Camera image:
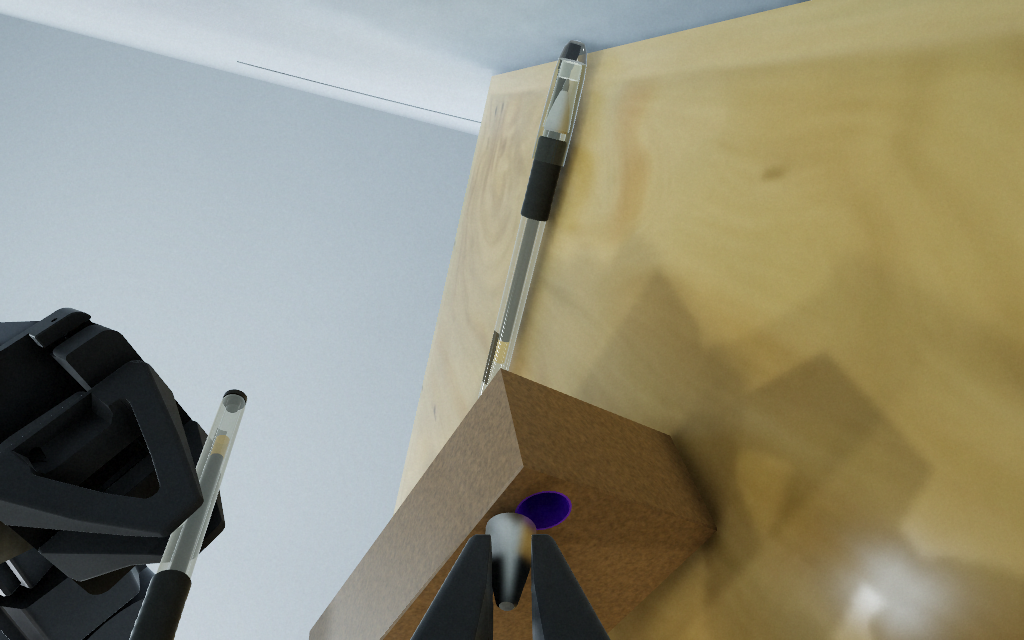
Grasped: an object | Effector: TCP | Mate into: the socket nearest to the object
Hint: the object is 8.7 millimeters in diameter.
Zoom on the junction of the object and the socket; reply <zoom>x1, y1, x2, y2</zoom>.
<zoom>350, 410, 580, 640</zoom>
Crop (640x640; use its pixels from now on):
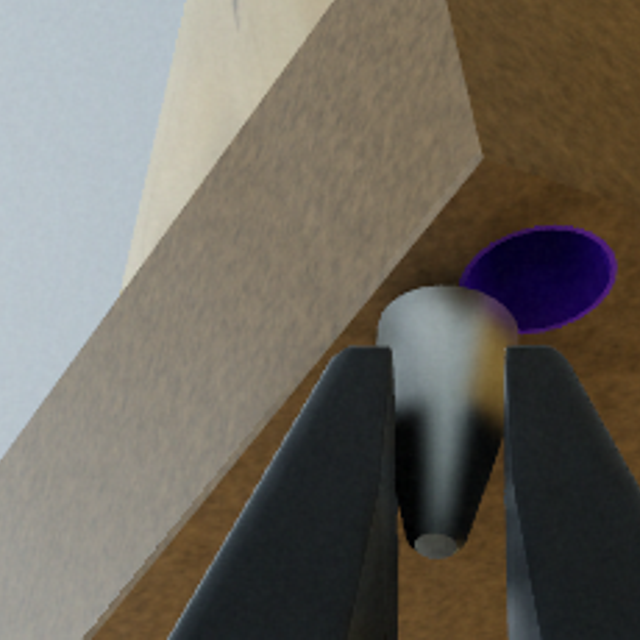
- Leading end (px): (448, 333)
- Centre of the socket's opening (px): (538, 280)
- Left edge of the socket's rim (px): (465, 298)
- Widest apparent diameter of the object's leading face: 141 px
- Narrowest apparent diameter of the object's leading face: 92 px
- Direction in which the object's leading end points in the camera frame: [0.05, -0.55, 0.83]
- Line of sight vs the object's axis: 51.2°
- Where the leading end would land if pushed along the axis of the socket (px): (443, 310)

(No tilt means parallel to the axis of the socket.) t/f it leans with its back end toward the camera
true

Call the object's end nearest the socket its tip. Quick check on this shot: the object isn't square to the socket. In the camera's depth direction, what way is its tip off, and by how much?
Away from the camera, 2.7°

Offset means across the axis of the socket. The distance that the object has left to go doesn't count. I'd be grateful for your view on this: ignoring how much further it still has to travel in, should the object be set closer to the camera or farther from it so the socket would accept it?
closer
